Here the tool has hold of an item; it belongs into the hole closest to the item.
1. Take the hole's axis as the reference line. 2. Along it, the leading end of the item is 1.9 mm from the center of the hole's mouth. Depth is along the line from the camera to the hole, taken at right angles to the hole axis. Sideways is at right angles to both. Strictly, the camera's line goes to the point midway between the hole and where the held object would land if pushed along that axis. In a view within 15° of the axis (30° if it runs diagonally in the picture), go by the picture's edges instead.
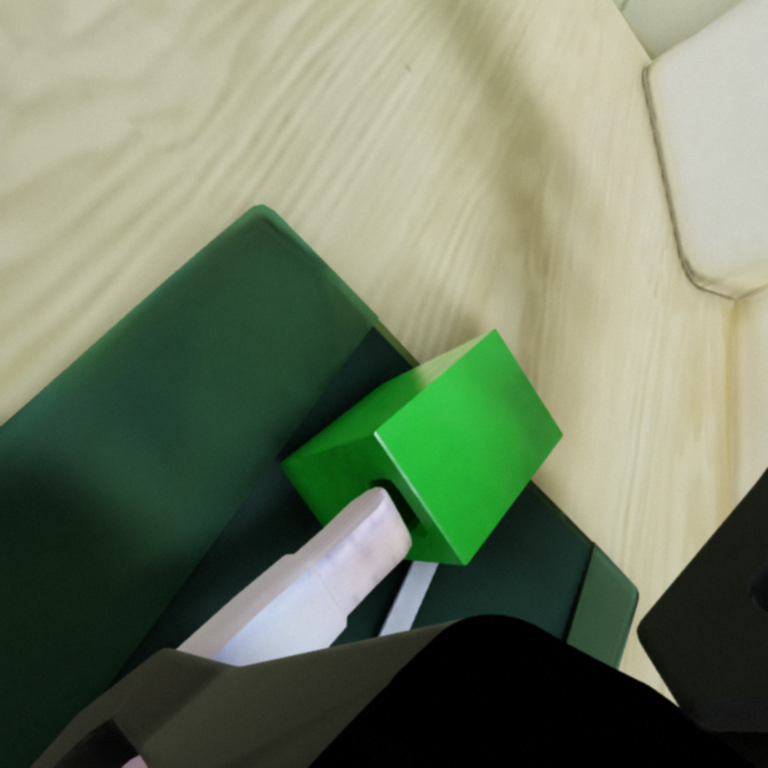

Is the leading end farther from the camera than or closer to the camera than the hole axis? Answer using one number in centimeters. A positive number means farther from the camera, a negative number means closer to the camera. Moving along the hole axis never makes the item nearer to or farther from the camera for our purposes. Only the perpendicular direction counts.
-0.2
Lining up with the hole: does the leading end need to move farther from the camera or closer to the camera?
farther
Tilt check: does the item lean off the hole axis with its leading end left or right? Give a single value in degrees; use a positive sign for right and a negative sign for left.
2
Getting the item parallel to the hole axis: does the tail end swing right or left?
right
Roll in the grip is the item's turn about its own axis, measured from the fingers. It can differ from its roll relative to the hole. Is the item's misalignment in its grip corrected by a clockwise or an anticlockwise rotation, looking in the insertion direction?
Anticlockwise
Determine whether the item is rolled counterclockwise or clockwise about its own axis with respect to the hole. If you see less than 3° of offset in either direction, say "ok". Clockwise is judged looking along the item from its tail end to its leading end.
clockwise
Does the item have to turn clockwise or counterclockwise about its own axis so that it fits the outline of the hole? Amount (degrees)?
counterclockwise, 10°
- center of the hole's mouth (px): (395, 509)
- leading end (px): (393, 512)
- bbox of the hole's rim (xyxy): [361, 477, 432, 538]
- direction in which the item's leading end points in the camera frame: [0.68, -0.49, 0.55]
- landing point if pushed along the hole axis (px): (399, 506)
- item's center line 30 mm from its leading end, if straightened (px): (279, 632)
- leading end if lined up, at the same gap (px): (389, 515)
